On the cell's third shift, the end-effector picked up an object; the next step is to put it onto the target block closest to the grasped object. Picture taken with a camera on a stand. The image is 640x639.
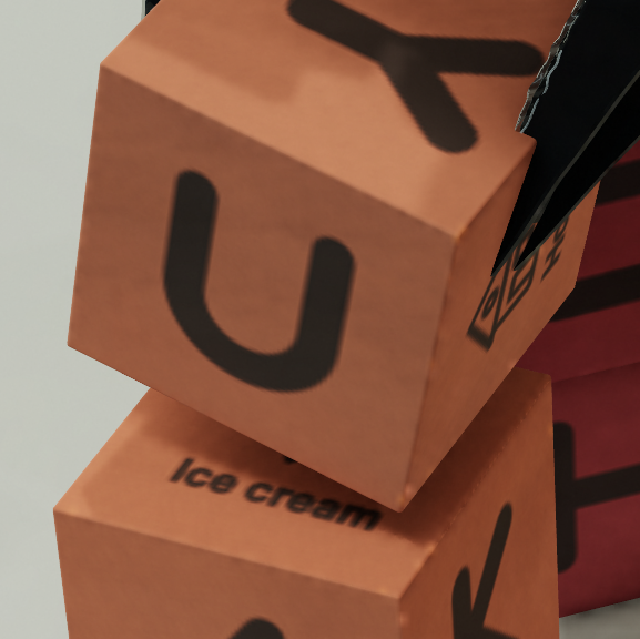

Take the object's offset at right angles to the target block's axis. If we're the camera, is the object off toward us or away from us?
away from us

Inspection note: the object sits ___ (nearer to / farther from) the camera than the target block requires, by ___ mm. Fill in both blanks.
Farther from, 8.3 mm

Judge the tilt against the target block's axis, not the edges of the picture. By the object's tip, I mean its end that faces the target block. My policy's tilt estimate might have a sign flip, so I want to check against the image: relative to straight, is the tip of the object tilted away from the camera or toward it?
The tip is tilted away from the camera.

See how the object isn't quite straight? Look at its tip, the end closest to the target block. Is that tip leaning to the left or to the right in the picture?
Left

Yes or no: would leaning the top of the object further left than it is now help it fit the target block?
yes

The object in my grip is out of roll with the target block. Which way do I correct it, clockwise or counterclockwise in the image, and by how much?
Counterclockwise, by 4°.

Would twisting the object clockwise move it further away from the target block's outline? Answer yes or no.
Yes

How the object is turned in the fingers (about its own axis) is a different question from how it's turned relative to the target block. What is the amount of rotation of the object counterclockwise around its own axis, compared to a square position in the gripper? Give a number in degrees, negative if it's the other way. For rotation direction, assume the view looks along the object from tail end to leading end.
0

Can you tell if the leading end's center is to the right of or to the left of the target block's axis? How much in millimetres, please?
Right, 3.6 mm

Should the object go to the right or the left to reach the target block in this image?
The left

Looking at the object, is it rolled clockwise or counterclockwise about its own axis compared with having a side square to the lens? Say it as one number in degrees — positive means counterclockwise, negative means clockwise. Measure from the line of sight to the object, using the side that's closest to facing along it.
-22

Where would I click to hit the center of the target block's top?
[306, 439]

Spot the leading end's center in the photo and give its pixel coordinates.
[325, 316]

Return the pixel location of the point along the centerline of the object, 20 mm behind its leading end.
[345, 207]

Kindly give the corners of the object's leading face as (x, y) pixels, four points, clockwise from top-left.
[255, 134], [575, 288], [400, 515], [64, 346]

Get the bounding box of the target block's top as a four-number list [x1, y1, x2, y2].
[48, 295, 554, 599]

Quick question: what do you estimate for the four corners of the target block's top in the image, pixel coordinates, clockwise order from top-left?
[220, 295], [554, 373], [400, 599], [48, 508]

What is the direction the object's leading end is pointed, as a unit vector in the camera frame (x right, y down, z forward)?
[-0.14, 0.69, 0.71]

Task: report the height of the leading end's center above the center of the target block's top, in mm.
13.5 mm

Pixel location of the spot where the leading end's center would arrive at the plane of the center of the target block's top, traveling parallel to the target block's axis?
[330, 399]

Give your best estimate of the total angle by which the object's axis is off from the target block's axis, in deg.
14°
